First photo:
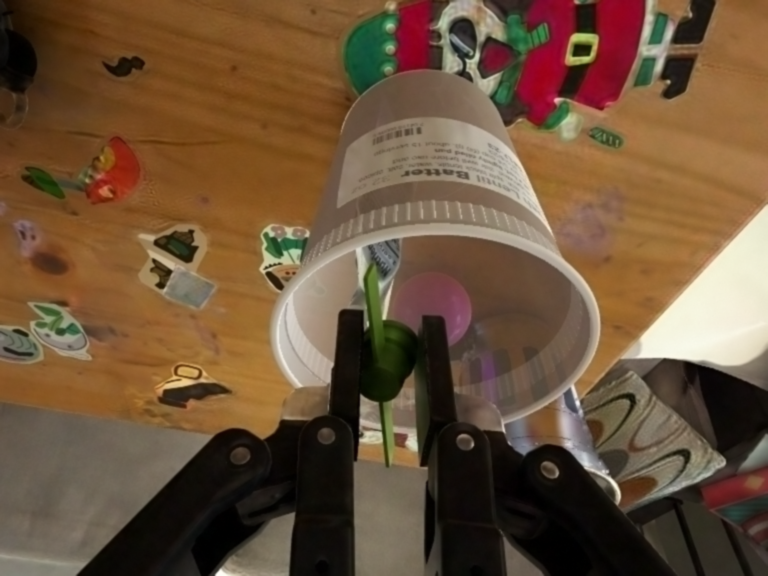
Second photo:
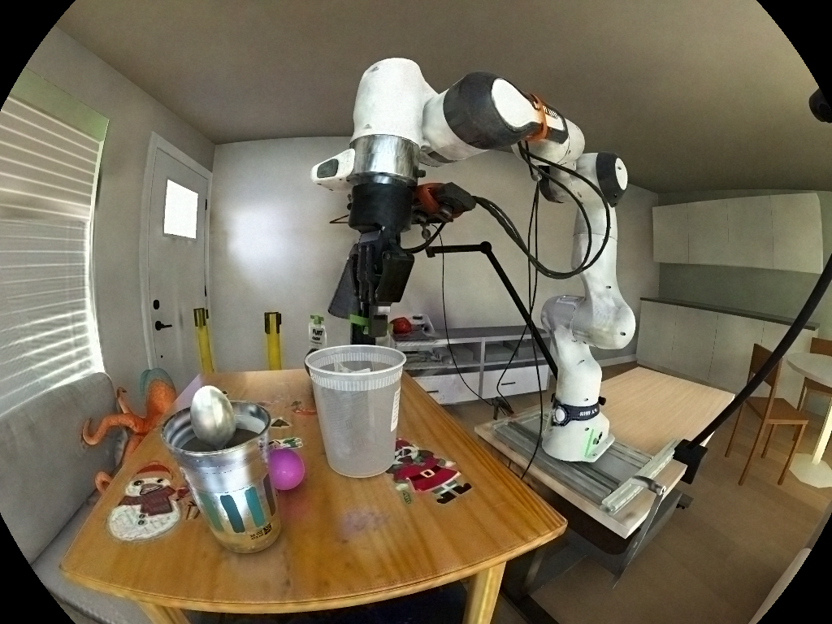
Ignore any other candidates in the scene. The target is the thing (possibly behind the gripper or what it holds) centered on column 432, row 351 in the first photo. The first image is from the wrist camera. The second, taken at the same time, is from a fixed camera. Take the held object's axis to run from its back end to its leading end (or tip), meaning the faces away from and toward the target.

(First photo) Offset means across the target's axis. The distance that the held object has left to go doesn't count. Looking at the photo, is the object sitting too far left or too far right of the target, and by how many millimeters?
Too far left, 13.7 mm
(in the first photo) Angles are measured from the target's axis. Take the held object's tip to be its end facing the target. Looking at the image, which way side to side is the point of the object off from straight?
Right
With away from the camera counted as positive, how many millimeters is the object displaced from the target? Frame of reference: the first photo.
-28.7 mm
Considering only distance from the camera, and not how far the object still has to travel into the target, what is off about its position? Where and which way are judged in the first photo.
It is too close to the camera
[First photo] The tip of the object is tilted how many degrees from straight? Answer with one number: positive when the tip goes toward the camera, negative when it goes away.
-16°
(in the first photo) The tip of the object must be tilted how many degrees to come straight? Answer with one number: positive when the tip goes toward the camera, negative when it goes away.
+16°
